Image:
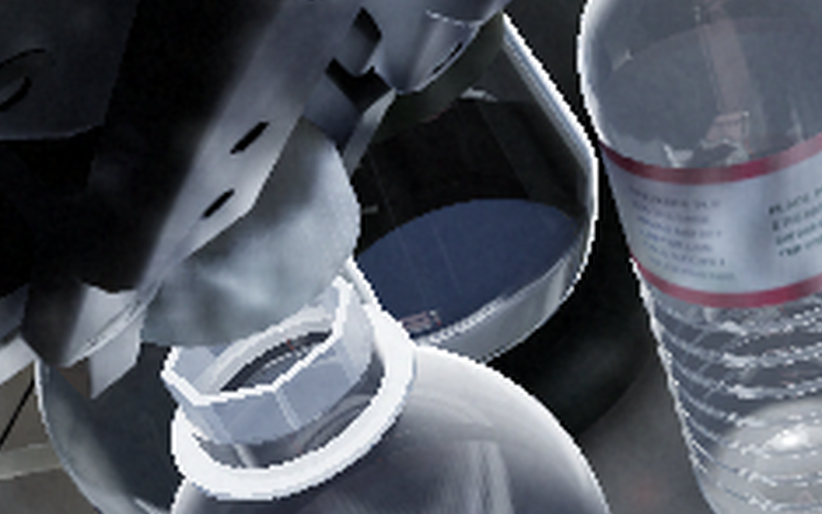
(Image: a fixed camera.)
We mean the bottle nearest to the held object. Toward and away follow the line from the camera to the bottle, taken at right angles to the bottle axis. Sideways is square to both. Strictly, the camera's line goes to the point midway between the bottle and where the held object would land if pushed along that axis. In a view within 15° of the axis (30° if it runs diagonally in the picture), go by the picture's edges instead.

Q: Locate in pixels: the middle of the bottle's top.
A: [257, 328]

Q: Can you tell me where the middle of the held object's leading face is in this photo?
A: [235, 250]

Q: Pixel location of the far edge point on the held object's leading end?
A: [200, 185]

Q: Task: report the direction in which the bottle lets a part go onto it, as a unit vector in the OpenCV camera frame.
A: [0.28, 0.80, 0.53]

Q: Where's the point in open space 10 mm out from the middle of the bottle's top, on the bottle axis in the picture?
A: [223, 266]

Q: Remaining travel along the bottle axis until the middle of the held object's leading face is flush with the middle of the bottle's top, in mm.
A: 10.8 mm

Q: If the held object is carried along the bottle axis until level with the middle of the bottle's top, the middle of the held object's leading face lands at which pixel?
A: [272, 318]

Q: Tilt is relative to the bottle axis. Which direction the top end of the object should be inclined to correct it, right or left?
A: It should be inclined to the left.

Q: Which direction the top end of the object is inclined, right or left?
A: It is inclined to the right.

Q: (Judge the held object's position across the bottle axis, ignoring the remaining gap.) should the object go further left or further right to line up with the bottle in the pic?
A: further left

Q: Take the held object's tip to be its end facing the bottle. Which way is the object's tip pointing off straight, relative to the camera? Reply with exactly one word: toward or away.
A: away

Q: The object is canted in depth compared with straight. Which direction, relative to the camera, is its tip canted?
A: Away from the camera
